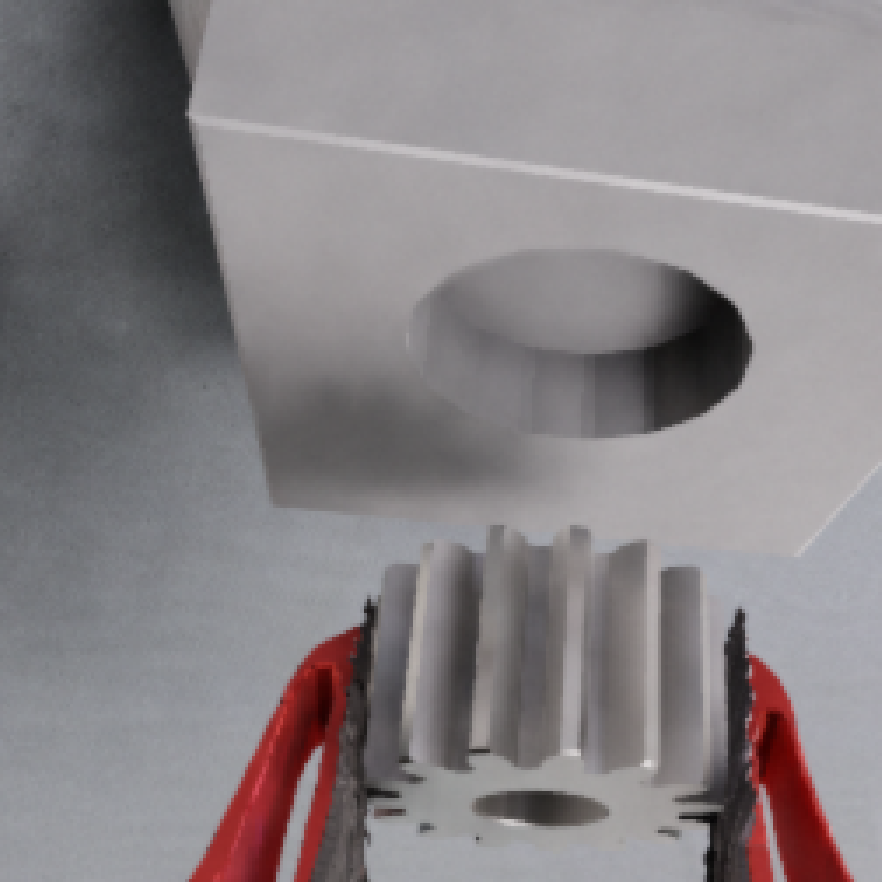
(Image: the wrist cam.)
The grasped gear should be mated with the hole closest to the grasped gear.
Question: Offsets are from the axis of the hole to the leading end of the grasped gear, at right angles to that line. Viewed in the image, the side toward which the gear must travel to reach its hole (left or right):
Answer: Right
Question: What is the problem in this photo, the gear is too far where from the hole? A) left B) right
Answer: A
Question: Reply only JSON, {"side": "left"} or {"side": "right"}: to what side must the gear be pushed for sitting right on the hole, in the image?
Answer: {"side": "right"}
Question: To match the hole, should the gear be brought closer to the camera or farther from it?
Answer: Closer
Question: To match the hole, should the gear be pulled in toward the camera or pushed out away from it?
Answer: Pulled in
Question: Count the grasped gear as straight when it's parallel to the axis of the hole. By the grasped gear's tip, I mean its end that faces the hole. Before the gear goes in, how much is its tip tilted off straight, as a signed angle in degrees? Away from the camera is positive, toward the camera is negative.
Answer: +5°
